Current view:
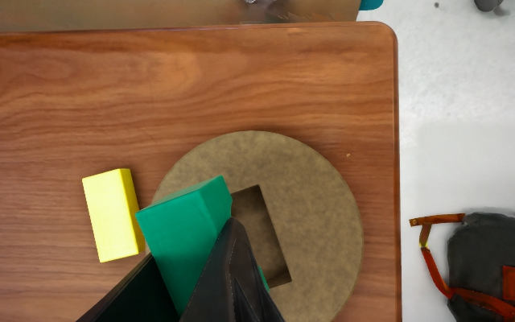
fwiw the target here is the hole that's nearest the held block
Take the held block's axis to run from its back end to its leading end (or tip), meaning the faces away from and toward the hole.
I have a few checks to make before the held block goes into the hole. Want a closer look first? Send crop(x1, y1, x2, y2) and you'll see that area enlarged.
crop(70, 72, 320, 322)
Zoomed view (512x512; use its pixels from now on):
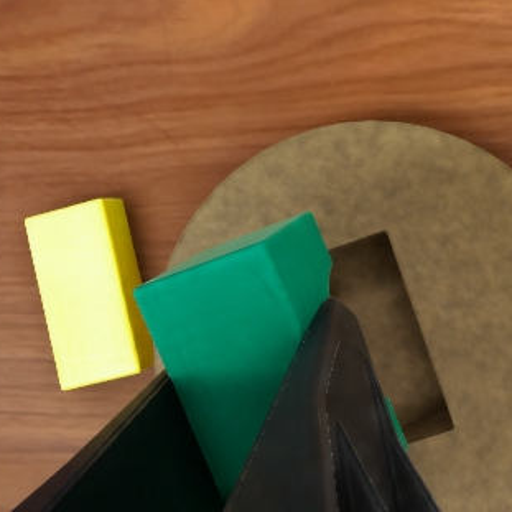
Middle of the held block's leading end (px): [306, 348]
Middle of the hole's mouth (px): [371, 344]
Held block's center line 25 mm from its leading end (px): [266, 402]
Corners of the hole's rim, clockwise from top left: [289, 263], [386, 229], [455, 429], [355, 461]
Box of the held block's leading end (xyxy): [203, 209, 410, 476]
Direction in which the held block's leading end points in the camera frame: [0.18, -0.15, 0.97]
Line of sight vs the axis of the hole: 14°
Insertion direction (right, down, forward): [0.07, 0.04, 1.00]
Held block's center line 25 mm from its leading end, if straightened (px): [279, 378]
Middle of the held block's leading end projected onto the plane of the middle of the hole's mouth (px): [333, 316]
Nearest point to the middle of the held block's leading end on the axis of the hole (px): [354, 385]

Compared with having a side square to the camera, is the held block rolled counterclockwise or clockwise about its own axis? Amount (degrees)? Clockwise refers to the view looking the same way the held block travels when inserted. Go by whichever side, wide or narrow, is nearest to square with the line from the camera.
Clockwise, 33°

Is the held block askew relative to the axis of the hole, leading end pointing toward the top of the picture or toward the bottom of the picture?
Up

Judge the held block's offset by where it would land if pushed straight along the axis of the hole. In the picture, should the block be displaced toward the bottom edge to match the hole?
Yes

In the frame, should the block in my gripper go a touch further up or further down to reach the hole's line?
down

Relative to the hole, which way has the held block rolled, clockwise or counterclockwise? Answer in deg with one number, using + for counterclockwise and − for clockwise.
+1

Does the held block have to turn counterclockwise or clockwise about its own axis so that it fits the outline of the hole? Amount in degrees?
Clockwise, 1°

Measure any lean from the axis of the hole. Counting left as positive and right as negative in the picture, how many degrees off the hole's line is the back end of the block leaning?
6°

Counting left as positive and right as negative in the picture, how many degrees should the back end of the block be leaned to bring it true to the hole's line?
-6°
